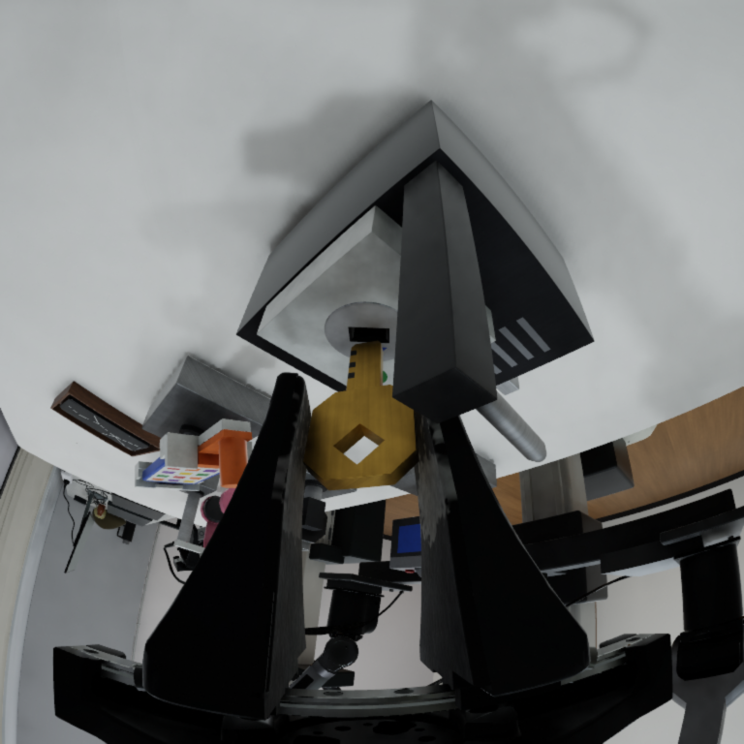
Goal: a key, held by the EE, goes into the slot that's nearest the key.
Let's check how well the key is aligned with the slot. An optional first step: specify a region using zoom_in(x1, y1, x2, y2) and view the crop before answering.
zoom_in(280, 320, 440, 480)
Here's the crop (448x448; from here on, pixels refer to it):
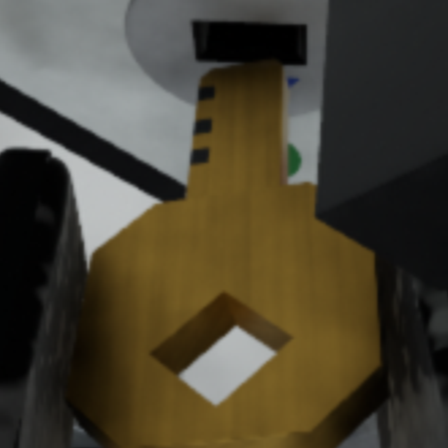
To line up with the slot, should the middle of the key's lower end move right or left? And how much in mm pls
0 mm
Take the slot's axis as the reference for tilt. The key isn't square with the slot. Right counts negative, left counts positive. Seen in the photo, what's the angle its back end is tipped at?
-2°
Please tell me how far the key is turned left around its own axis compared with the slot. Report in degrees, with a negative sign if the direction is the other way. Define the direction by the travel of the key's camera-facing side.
11
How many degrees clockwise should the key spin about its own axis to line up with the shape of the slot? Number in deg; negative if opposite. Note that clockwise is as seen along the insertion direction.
11
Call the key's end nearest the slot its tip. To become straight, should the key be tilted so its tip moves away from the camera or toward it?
It should be tilted so its tip moves toward the camera.
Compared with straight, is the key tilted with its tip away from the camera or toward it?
It's tilted with its tip away from the camera.
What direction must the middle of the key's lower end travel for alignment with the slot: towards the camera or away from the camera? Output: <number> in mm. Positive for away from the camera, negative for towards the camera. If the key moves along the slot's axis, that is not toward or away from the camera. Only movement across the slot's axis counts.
-3
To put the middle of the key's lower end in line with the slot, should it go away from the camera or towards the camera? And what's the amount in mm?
towards, 3 mm
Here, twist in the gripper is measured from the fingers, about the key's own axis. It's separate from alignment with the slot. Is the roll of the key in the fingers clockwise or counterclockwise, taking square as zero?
counterclockwise
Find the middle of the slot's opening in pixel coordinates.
(250, 43)
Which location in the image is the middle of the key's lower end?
(245, 69)
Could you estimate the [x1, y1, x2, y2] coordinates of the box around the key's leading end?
[205, 53, 284, 85]
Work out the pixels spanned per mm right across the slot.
8.5
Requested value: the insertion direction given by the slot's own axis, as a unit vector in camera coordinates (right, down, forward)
[0.09, -0.81, 0.58]
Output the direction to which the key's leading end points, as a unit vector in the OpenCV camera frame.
[0.03, -0.64, 0.76]
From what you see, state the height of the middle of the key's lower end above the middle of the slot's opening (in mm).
2 mm
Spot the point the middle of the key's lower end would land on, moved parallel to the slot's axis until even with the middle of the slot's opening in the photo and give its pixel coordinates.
(246, 58)
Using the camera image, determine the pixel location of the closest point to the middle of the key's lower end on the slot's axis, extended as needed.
(248, 54)
